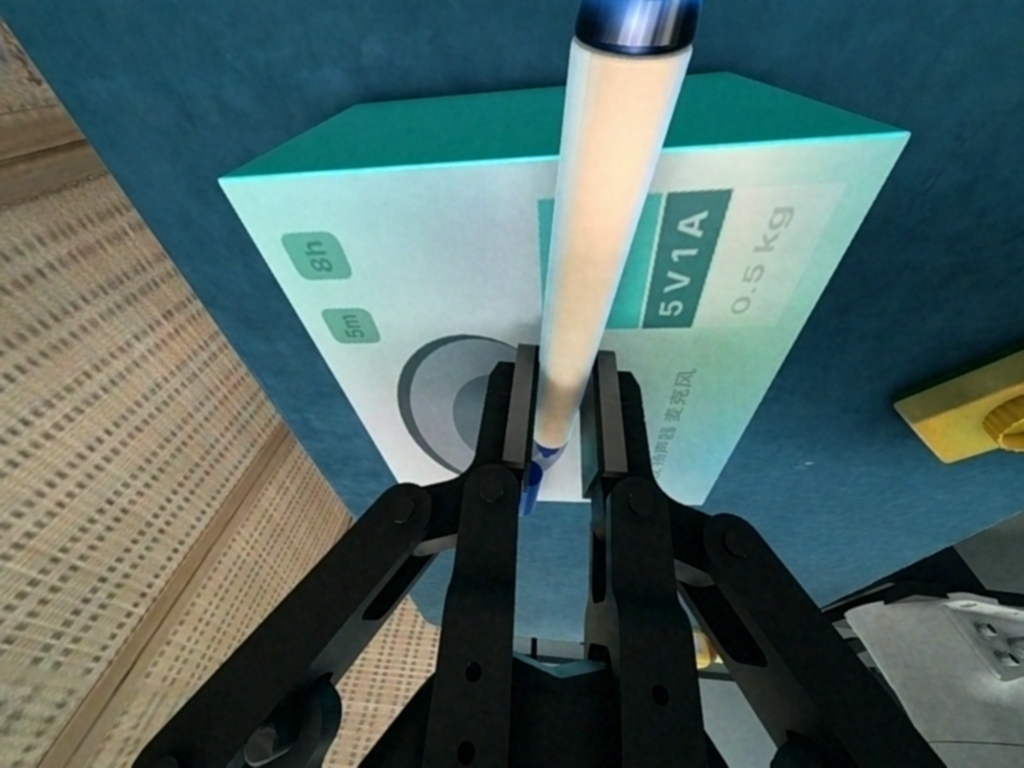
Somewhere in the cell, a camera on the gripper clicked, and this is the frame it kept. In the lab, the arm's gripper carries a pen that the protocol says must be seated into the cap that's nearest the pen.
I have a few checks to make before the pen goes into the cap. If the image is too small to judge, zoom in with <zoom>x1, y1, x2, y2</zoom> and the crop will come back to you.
<zoom>480, 390, 600, 510</zoom>
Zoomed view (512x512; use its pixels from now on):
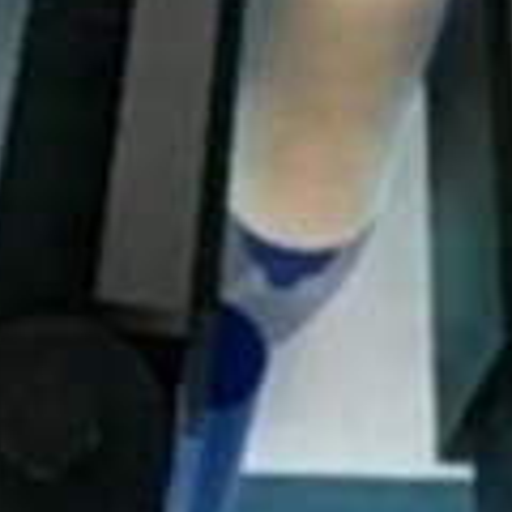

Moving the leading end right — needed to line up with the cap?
no

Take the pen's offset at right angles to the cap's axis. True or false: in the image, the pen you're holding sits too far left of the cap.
False

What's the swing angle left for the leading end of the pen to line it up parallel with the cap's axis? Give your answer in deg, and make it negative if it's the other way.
+1

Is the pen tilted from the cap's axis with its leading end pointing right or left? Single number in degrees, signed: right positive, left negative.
+1

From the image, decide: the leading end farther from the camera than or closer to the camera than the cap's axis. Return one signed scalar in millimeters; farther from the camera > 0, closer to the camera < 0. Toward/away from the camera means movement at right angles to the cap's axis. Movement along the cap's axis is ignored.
+2.9

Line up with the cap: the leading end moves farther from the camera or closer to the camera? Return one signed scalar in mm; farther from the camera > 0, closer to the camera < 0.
-2.9

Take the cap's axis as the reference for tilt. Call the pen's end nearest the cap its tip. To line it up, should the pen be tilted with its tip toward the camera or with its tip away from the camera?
Tilt it 12° with its tip toward the camera.

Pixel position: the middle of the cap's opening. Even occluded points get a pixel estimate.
(201, 352)

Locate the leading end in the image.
(282, 271)

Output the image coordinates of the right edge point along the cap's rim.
(263, 365)

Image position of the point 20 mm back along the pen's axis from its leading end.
(301, 184)

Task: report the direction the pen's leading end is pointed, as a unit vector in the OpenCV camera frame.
[0.00, 0.55, 0.83]

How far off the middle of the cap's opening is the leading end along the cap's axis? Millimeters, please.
13.0 mm

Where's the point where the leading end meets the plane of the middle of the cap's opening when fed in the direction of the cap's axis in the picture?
(267, 342)
